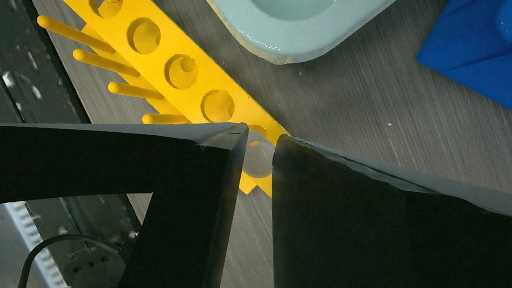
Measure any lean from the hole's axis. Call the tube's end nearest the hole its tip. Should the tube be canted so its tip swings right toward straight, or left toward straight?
Right
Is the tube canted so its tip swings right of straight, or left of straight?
Left
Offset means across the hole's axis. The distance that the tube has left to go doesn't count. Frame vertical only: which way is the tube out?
Toward the top
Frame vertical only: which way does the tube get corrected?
Toward the bottom
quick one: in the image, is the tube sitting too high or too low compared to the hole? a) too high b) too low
a
